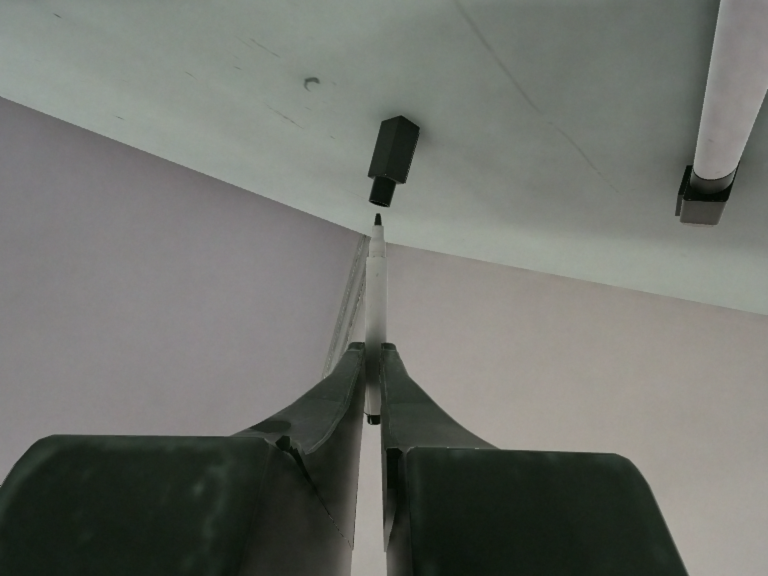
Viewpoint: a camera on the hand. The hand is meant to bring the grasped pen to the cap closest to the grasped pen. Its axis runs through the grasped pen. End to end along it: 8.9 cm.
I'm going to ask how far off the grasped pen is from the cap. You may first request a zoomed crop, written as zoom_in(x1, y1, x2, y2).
zoom_in(310, 190, 420, 300)
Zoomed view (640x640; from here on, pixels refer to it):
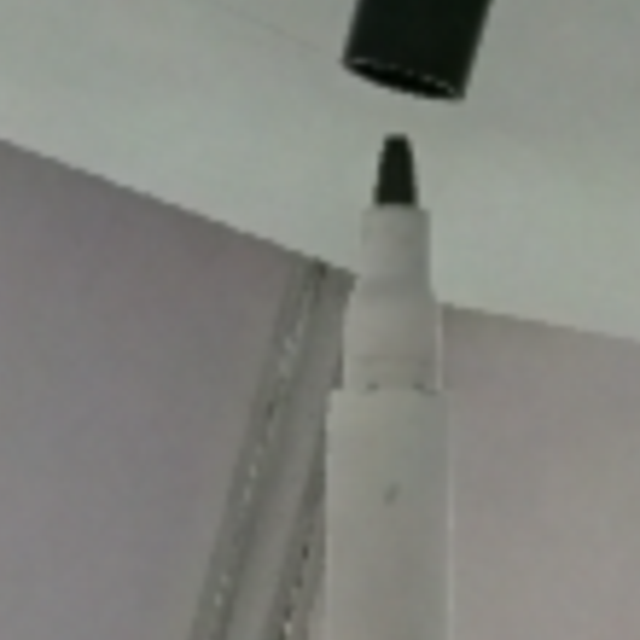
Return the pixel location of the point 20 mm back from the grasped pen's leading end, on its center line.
(391, 416)
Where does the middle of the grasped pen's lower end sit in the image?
(396, 135)
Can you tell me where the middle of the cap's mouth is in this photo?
(402, 81)
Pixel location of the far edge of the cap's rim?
(399, 90)
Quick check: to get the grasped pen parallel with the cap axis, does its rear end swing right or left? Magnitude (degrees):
14 deg left
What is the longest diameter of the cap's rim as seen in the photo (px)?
105
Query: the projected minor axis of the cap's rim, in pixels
20
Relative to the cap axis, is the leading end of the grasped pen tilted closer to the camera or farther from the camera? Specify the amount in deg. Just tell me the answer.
0 deg
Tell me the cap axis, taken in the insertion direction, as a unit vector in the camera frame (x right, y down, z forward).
[0.26, -0.96, -0.04]
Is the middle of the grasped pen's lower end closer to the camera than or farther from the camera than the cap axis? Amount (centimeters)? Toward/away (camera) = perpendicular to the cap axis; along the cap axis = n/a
0.2 cm farther
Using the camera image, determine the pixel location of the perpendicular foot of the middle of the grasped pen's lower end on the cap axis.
(389, 128)
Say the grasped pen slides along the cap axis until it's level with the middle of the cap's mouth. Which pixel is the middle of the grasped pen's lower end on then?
(409, 89)
